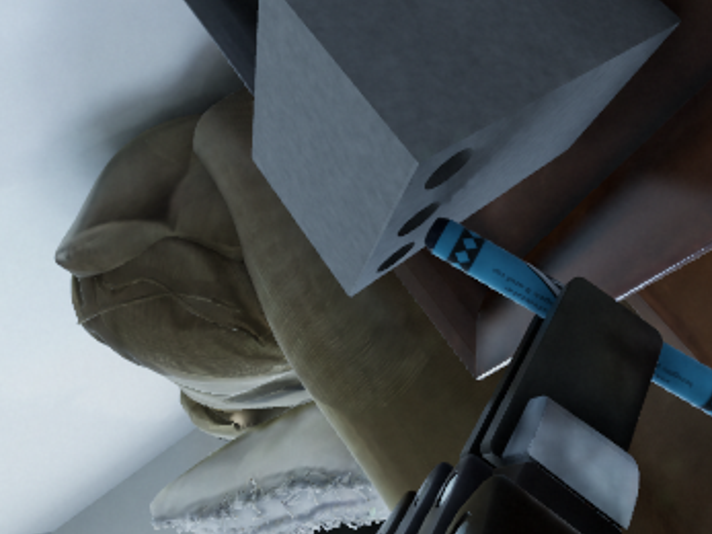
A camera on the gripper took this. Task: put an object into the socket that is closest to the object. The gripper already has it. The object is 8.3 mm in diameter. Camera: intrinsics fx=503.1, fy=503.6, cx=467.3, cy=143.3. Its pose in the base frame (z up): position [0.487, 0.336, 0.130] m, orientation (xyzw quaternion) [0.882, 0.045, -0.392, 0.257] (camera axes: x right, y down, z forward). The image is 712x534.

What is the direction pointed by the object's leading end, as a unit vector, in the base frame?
[-0.78, 0.50, 0.38]

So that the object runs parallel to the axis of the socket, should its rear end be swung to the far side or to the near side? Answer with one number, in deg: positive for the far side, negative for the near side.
-8

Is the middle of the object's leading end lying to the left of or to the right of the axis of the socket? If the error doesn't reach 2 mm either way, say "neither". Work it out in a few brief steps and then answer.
Leading end at [429, 228], socket at [419, 219]
Gap along the axis ≈ 2.5 mm
Pushed straight in, it lands at [421, 219]
Its miss has a component of 1.7 px right
Scale that way ≈ 4.7 px/mm
Offset = 1.7 / 4.7 = 0.4 mm
=> neither

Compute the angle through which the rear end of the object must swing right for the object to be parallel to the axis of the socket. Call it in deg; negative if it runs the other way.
-21

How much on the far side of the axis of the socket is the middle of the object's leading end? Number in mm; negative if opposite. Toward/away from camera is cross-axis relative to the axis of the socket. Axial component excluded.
2.3

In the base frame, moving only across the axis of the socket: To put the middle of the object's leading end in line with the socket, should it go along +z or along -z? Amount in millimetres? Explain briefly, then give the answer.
Move right ≈ -0.4 mm, along [0.25, 0.35, -0.90]
Move to the far side ≈ -2.3 mm, along [-0.52, -0.73, -0.43]
z: -0.4 × -0.9 + -2.3 × -0.43 = 1.3 mm
=> +z, 1.3 mm

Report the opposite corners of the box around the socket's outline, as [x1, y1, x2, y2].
[397, 201, 440, 236]

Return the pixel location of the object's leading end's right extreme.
[437, 214]

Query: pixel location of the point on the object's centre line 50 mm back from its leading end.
[634, 347]

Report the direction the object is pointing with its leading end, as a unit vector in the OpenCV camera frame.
[-0.87, -0.49, 0.06]

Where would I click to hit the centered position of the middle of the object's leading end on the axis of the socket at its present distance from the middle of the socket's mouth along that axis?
[426, 228]

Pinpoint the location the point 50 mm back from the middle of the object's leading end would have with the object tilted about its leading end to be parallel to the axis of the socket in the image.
[589, 431]
